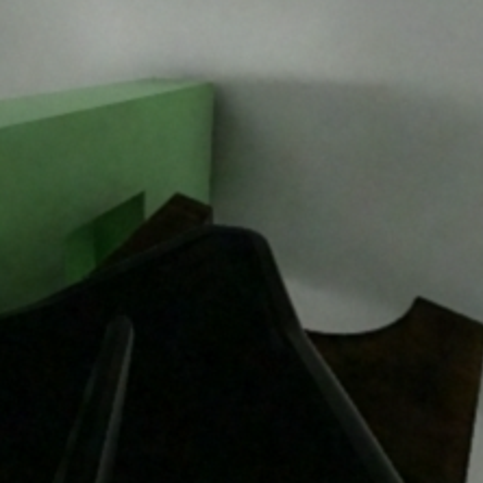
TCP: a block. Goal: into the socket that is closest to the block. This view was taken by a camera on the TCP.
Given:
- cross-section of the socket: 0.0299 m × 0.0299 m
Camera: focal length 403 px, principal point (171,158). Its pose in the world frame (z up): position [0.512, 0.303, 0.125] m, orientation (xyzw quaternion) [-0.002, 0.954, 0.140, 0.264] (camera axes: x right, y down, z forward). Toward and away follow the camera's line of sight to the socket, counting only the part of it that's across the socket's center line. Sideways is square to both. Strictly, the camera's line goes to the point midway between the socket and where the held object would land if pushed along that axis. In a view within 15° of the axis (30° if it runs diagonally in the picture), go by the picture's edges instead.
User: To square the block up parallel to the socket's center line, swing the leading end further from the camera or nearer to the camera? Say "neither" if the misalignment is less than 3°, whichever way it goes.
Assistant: neither
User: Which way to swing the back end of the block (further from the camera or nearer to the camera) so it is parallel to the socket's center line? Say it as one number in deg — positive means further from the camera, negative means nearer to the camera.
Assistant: 0.5
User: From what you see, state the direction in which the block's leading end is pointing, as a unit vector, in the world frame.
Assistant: [0.97, -0.21, -0.11]
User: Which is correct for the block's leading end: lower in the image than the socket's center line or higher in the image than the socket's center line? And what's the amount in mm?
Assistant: 0.4 mm higher
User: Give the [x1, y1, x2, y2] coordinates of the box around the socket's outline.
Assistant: [63, 189, 145, 354]
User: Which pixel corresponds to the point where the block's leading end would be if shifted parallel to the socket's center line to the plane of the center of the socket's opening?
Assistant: (103,260)
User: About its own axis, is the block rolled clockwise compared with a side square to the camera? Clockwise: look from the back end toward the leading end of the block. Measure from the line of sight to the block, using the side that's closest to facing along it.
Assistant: yes
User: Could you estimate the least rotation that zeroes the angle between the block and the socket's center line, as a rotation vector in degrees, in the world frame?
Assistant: [-1, -6, 7]
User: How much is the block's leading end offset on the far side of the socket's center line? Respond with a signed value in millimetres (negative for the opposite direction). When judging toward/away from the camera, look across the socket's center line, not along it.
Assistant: -3.7
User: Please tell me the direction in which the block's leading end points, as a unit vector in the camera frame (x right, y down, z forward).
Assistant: [-0.80, -0.30, 0.52]
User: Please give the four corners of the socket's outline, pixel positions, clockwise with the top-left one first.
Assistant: (63,235), (144,189), (145,286), (71,354)
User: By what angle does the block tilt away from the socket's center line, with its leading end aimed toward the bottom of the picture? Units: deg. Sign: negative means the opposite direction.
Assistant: -9.4
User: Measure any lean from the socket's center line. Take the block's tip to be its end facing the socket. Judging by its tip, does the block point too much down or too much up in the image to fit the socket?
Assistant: up
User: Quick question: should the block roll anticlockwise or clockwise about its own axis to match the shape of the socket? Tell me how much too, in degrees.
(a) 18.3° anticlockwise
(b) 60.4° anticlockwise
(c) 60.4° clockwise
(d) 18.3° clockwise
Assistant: d
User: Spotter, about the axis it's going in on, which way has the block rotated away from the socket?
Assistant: Counterclockwise
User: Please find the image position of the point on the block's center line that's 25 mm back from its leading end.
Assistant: (240,333)
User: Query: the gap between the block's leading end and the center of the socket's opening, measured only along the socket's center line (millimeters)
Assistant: 11.2
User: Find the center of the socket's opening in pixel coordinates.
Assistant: (111,265)
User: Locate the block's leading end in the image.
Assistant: (142,274)
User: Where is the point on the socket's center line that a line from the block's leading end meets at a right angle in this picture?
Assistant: (149,279)
